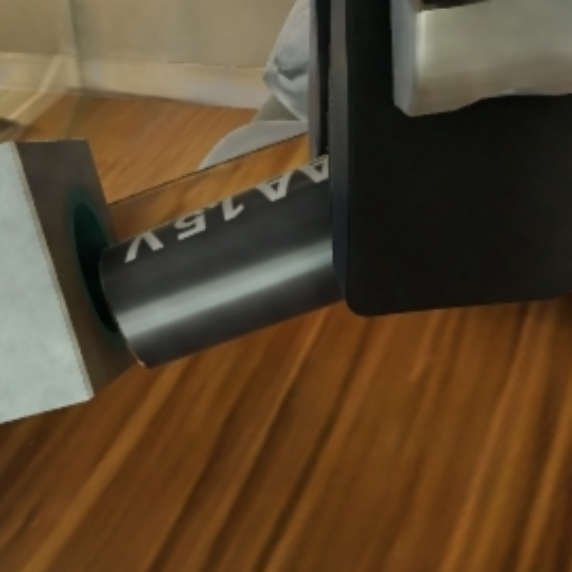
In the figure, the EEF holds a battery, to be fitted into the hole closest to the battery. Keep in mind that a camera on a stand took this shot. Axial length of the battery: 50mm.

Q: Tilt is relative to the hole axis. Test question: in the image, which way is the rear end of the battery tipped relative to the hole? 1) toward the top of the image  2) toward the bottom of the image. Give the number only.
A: 1
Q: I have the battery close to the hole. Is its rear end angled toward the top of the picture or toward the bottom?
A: Top
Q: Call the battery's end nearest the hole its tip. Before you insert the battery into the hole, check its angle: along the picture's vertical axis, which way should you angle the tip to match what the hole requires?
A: Up
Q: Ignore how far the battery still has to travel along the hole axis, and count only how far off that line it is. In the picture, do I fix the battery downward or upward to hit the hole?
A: Fix it upward in the picture.
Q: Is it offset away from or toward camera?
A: Toward
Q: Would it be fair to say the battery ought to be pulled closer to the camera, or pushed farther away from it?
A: pushed
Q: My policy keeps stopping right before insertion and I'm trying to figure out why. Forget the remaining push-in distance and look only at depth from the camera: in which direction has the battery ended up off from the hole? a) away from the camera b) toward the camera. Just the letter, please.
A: b
